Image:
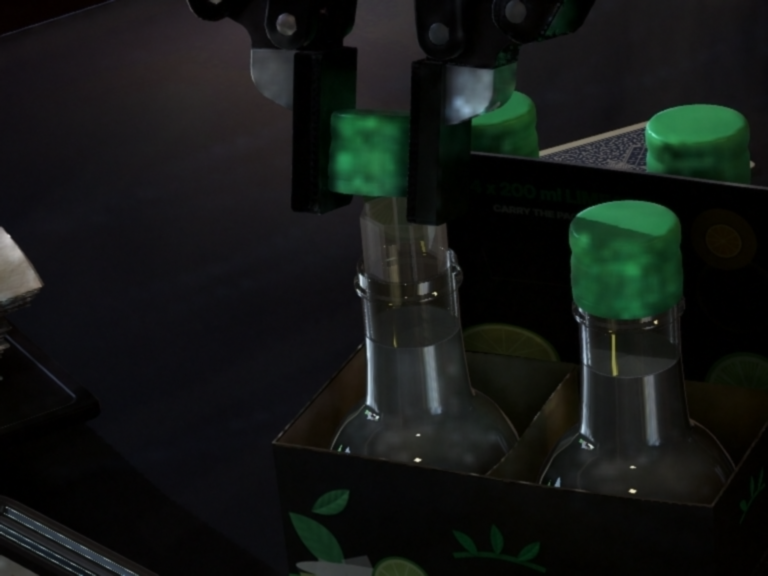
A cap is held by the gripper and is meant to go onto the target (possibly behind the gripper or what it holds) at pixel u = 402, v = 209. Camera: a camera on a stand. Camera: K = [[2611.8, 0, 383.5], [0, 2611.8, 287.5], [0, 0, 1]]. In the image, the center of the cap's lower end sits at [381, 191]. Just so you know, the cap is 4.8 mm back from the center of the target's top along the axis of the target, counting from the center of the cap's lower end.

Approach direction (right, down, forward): [0.08, 0.89, 0.45]
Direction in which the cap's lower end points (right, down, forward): [-0.04, 0.99, 0.13]
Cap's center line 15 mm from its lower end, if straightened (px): [376, 133]
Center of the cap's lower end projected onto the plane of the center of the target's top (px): [383, 210]
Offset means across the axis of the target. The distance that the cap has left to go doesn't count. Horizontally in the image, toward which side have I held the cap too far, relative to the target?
The left.
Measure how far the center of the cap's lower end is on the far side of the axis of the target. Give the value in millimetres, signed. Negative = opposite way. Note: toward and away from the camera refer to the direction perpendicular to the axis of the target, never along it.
+0.5
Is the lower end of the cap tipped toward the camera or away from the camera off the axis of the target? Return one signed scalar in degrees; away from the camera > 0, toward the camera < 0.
-19
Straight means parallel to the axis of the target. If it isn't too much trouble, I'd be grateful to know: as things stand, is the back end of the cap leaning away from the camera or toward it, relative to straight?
Away
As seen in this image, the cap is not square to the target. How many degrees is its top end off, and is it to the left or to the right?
8 degrees, to the right
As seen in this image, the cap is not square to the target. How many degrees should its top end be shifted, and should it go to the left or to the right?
8 degrees, to the left
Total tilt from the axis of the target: 21 deg
